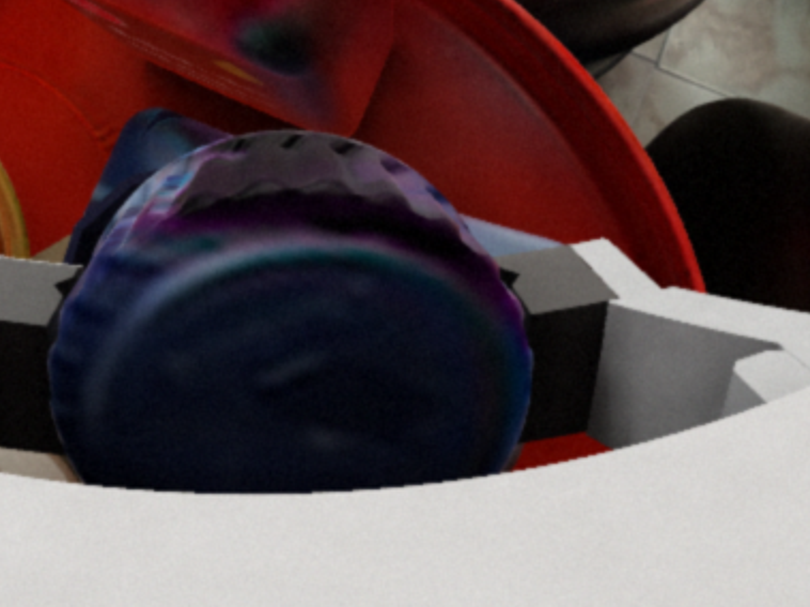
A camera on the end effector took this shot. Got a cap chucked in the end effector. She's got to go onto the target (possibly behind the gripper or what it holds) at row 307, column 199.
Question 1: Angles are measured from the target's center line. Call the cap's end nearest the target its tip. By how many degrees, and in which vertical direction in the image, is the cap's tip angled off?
14° up

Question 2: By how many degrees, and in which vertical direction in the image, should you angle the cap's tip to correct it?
14° down

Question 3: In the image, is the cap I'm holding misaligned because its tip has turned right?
No

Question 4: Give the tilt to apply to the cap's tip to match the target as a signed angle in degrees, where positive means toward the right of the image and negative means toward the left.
+9°

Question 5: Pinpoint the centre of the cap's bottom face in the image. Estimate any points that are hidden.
(286, 316)

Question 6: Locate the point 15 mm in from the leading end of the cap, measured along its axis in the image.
(289, 365)

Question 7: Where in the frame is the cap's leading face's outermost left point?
(88, 314)

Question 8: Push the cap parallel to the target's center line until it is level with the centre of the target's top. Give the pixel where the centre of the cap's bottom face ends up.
(294, 308)

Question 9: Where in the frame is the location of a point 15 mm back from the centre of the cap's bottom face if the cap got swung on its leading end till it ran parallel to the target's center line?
(267, 334)
